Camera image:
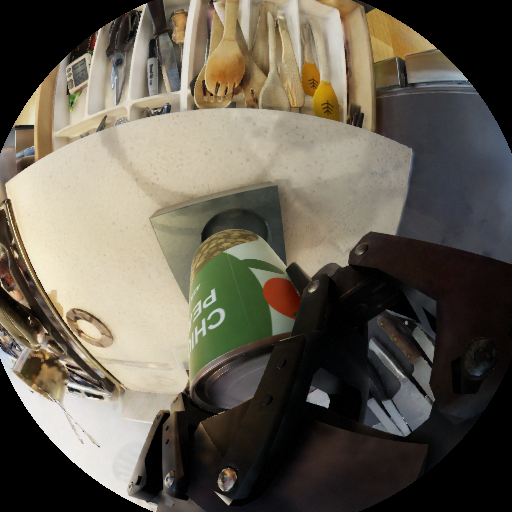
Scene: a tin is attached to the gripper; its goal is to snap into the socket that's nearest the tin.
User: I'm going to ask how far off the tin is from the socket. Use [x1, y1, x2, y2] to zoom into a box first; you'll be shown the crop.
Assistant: [40, 120, 330, 410]
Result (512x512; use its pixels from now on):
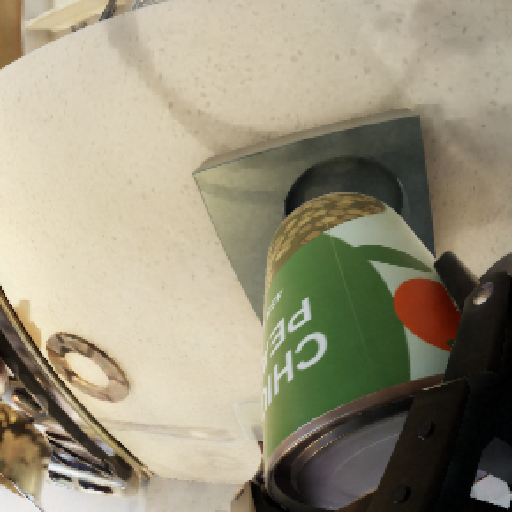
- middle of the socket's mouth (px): (346, 218)
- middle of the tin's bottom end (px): (341, 262)
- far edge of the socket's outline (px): (356, 269)
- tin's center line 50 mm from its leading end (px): (362, 327)
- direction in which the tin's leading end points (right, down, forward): [-0.26, -0.43, 0.86]
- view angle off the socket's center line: 26.5 degrees
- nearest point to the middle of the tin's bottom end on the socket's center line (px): (354, 250)
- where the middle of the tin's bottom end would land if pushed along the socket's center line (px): (336, 229)
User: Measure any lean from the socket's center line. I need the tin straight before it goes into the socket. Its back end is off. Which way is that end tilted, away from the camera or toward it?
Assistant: Toward the camera.
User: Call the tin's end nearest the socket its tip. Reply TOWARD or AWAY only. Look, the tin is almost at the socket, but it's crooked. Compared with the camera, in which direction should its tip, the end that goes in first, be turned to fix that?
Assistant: TOWARD
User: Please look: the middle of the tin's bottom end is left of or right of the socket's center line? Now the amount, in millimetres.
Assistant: left, 7.2 mm
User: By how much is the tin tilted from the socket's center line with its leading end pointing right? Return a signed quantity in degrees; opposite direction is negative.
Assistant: -4.4
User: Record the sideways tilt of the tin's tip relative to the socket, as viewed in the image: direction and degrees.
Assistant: Left, 4.4°
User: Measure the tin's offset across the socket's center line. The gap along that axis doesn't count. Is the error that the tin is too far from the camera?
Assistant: Yes
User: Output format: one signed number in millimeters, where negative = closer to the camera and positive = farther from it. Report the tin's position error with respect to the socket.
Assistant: 5.9
